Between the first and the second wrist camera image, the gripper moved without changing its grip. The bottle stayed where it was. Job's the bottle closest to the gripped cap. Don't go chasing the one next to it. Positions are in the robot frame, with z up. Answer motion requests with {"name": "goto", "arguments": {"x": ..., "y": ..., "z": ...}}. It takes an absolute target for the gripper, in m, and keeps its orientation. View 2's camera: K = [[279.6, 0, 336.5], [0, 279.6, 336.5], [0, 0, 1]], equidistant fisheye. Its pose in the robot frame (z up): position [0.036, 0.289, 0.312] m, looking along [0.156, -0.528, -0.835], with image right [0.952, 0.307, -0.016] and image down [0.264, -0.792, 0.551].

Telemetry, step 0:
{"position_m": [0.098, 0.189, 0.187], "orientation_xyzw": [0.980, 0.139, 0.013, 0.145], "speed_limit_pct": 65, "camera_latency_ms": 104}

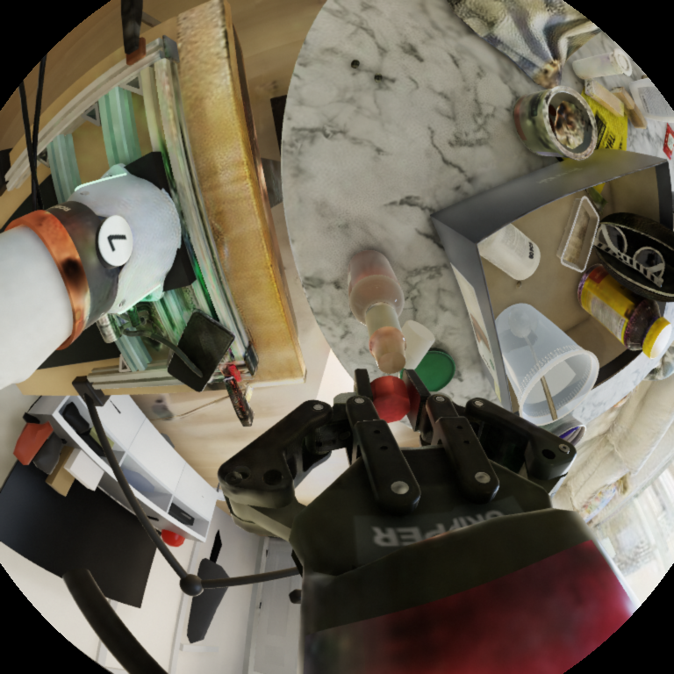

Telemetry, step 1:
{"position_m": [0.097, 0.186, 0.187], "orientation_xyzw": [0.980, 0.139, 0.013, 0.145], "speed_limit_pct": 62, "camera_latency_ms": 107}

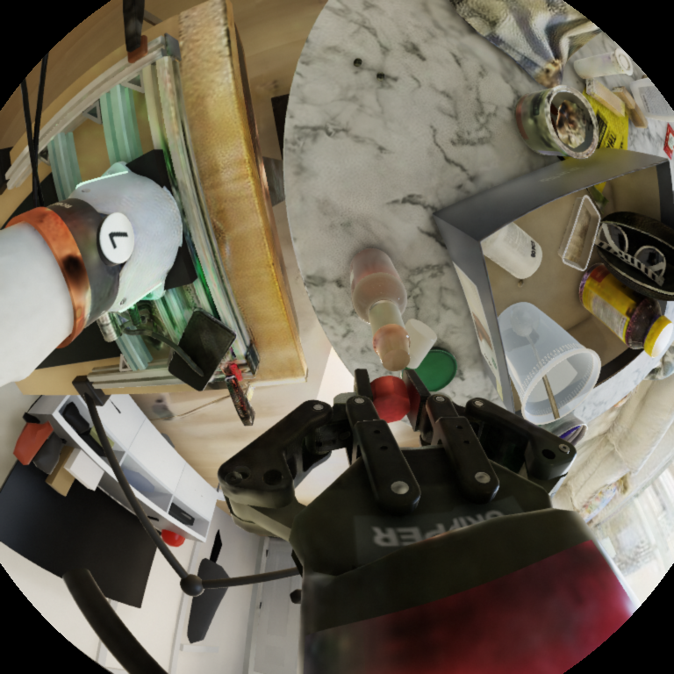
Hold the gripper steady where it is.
{"name": "goto", "arguments": {"x": 0.097, "y": 0.186, "z": 0.187}}

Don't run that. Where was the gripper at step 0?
[0.098, 0.189, 0.187]
